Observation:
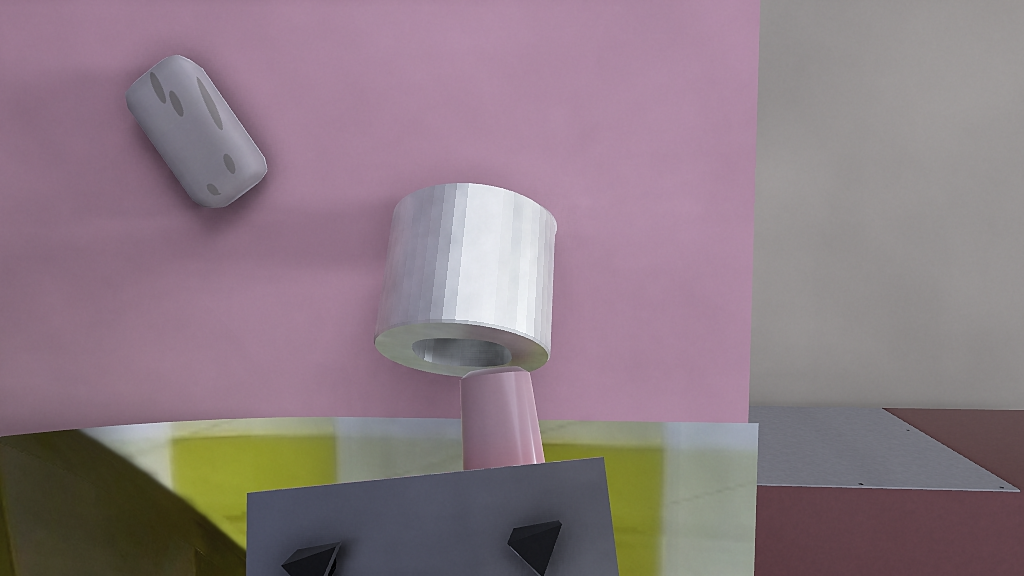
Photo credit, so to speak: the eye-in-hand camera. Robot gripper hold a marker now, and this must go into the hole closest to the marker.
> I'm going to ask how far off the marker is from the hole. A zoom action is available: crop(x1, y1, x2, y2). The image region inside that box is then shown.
crop(290, 150, 620, 480)
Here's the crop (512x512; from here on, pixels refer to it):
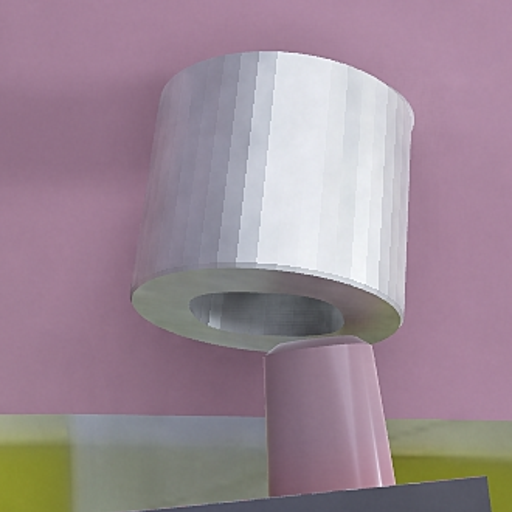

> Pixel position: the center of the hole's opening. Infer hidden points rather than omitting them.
[267, 315]

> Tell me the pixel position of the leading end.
[317, 342]

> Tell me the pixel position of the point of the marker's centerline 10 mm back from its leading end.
[324, 411]

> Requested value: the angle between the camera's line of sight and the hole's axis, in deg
72.4

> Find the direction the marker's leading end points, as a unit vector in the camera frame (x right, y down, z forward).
[-0.11, -0.96, 0.24]

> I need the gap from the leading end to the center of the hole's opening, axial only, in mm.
2.8

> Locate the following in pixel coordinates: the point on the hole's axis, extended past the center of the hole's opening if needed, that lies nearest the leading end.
[265, 334]

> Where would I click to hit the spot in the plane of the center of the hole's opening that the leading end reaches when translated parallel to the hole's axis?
[318, 323]

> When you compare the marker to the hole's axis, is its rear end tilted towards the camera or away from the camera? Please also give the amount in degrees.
9.1 degrees away

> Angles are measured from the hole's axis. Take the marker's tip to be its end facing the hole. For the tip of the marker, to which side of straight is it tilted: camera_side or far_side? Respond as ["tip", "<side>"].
["tip", "camera_side"]

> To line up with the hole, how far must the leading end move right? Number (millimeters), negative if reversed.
-7.6

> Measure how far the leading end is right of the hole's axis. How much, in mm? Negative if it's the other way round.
7.6

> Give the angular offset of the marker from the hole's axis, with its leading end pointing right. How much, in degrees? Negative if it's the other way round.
-10.4

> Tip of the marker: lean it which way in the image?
Right

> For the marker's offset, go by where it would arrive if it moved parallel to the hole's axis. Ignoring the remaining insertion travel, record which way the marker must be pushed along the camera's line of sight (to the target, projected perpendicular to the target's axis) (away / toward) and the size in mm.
Toward, 2.1 mm

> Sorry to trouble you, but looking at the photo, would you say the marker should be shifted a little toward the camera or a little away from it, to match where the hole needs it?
toward
